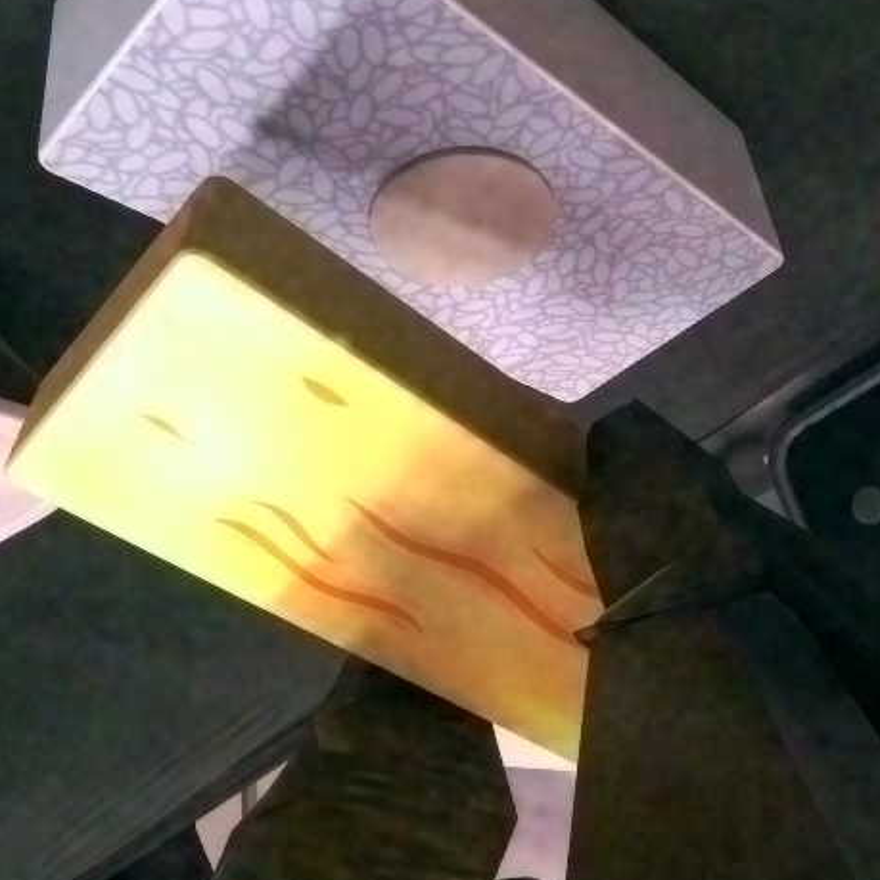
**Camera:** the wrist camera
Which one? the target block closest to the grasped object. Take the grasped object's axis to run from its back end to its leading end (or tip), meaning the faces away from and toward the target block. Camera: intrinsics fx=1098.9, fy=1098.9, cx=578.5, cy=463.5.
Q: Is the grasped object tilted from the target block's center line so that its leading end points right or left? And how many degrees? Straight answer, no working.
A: Right, 5 degrees

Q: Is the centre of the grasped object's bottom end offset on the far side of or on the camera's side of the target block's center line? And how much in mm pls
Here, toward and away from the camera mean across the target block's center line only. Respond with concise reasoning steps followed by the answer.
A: Leading end at [508, 523], target block at [464, 225]
Gap along the axis ≈ 31.9 mm
Pushed straight on, it lands at [467, 253]
Its miss has a component of 27.8 px away from the camera
Scale that way ≈ 6.75 px/mm
Offset = 27.8 / 6.75 = 4.1 mm
Final answer: Far side, 4.1 mm

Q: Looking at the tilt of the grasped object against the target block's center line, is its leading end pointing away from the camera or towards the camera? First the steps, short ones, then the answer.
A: If it were straight, the grasped object would be seen about 63° from end-on
It's seen about 44° from end-on
Its back end leans 63 - 44 = 19° towards the camera, so its leading end points away from the camera
Final answer: Away
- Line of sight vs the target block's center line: 47 degrees
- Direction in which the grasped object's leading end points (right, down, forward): [-0.07, -0.66, 0.75]
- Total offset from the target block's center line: 4.1 mm
